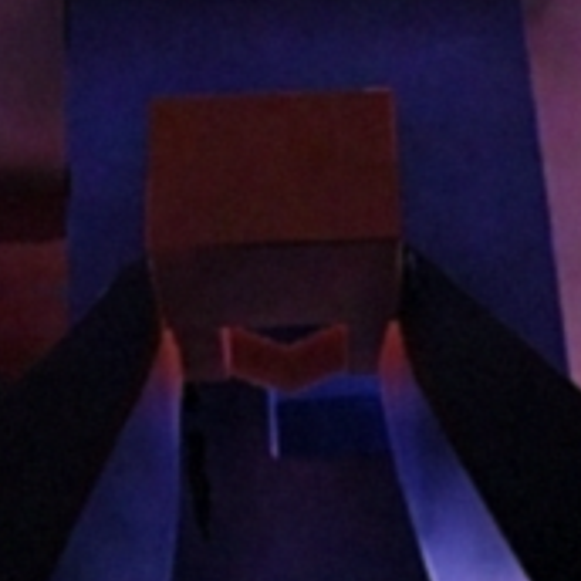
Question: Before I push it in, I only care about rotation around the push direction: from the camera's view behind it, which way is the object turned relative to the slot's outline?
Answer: Clockwise

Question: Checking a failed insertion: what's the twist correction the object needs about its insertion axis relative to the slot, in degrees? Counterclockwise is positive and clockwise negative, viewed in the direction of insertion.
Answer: 2°

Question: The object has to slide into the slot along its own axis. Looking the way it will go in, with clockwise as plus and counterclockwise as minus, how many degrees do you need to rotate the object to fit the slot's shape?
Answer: -2°

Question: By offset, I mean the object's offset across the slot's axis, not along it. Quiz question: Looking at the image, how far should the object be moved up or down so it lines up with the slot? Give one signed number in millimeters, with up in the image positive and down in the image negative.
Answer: +0.9 mm

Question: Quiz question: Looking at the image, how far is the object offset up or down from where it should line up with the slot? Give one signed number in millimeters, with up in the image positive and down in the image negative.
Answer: -0.9 mm

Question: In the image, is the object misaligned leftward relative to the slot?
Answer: Yes

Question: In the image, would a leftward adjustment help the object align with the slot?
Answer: No

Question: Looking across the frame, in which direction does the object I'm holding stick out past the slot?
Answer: To the left.

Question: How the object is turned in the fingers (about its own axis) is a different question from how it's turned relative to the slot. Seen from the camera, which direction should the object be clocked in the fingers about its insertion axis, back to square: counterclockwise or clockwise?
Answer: counterclockwise

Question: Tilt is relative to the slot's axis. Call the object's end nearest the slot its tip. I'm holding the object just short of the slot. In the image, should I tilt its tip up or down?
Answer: Up

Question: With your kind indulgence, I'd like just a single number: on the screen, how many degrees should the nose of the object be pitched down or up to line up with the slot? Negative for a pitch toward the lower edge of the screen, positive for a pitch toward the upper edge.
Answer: +9°
